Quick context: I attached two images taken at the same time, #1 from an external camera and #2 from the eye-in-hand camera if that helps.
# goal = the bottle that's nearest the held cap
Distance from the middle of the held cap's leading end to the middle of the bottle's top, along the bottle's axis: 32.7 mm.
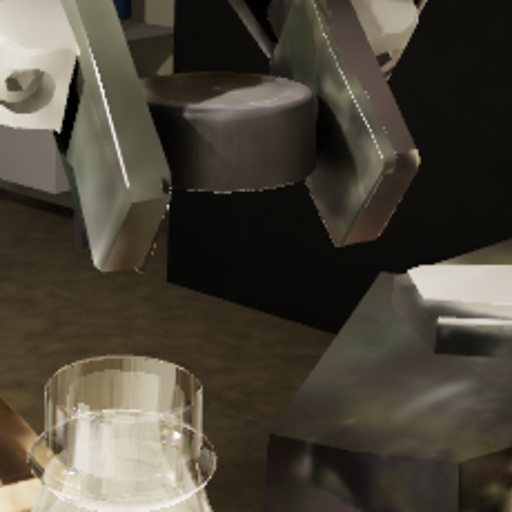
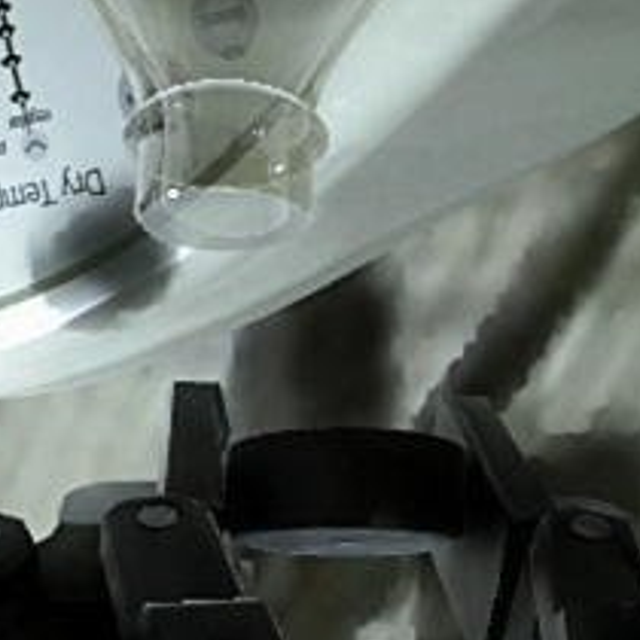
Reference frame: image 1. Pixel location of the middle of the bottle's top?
(123, 384)
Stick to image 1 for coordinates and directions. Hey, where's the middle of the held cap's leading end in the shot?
(215, 164)
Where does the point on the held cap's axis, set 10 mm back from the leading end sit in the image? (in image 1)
(217, 100)
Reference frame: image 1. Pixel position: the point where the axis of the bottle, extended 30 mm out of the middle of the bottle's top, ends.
(127, 196)
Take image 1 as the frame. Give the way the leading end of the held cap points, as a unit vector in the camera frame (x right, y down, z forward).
[0.00, 0.95, 0.32]
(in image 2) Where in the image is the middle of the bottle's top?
(224, 221)
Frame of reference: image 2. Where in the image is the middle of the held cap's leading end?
(346, 452)
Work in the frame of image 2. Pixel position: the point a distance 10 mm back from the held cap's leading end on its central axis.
(345, 530)
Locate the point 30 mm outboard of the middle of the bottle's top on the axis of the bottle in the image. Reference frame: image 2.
(221, 435)
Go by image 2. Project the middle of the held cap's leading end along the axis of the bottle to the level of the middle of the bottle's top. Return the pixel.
(341, 214)
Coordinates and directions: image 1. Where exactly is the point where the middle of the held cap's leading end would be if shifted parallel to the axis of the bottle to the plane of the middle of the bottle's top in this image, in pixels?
(208, 362)
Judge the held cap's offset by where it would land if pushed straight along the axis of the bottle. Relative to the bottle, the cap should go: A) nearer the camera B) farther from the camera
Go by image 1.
A
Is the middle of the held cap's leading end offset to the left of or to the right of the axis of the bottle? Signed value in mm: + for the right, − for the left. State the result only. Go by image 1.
13.1
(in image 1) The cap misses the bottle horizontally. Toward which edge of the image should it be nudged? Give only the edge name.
left
